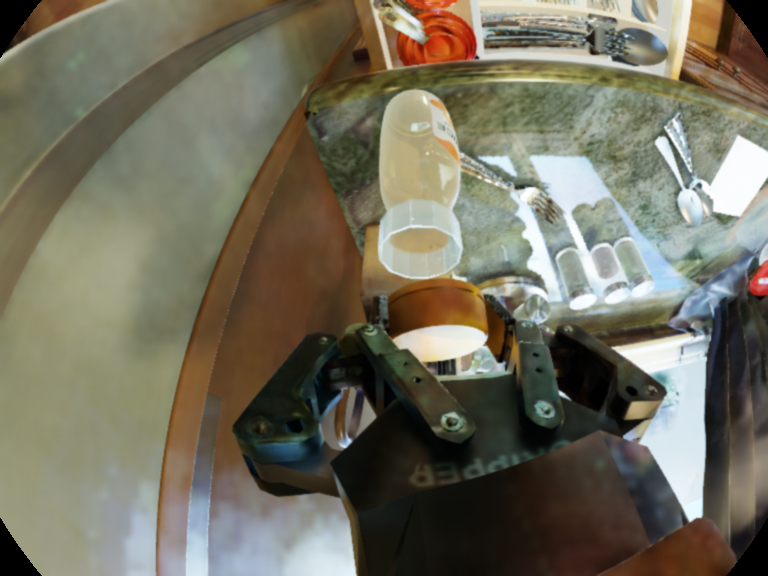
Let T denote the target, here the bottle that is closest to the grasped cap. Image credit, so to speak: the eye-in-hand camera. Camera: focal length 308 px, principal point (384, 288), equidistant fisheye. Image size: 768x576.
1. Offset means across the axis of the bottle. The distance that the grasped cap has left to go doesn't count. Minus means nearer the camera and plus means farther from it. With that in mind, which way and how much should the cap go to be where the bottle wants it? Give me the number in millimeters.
-10.2 mm
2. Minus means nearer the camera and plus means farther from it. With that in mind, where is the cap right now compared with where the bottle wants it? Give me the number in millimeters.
+10.2 mm
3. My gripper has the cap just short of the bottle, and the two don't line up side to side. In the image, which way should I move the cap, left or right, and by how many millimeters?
Left, 6.5 mm
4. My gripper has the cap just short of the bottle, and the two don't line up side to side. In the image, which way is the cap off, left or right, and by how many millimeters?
Right, 6.5 mm
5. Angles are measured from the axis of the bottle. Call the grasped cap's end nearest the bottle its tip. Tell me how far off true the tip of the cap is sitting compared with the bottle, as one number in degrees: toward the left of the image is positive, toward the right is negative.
3.0°
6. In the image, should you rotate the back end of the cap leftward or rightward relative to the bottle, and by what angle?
Leftward, 3.0°
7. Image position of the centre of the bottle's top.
(420, 254)
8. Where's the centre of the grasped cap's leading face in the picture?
(434, 305)
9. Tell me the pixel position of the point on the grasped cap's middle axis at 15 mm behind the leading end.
(436, 330)
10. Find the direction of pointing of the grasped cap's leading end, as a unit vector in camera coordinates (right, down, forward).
[-0.01, -0.84, 0.54]
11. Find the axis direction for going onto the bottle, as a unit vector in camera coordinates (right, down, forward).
[0.04, -0.84, 0.54]
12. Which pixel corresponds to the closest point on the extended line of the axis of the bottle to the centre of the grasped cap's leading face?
(421, 295)
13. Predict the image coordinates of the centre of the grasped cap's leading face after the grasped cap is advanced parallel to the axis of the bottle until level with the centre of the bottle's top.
(431, 265)
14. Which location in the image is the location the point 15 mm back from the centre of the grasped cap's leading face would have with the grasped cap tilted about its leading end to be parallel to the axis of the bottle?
(435, 330)
